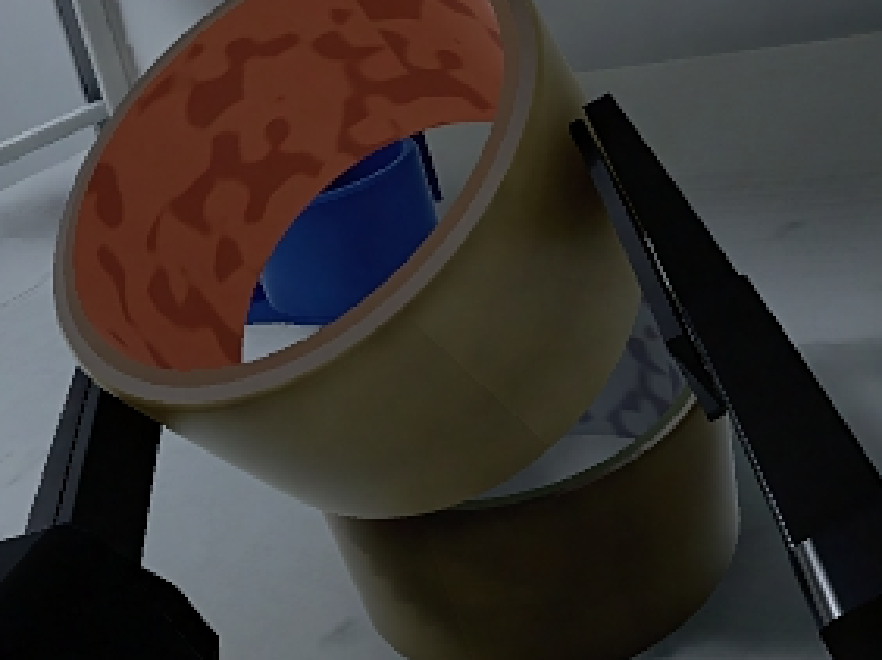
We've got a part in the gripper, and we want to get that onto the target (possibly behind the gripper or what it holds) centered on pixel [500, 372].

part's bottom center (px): (413, 288)
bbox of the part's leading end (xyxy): [220, 100, 647, 520]
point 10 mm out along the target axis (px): (489, 330)
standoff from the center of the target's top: 25 mm
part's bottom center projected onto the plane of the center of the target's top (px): (447, 399)
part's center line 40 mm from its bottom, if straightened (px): (350, 80)

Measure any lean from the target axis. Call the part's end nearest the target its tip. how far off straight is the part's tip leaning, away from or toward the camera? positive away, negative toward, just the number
+27.7°

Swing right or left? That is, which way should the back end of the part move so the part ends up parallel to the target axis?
right

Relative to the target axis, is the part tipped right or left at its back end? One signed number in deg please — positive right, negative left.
-16.8

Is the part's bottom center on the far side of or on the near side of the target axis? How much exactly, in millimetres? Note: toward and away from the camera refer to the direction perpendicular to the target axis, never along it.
near side, 4 mm

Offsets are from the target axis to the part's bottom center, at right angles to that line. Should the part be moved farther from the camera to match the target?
Yes

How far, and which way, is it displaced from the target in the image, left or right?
11 mm left

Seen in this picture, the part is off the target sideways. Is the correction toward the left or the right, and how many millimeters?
Toward the right, 11 mm
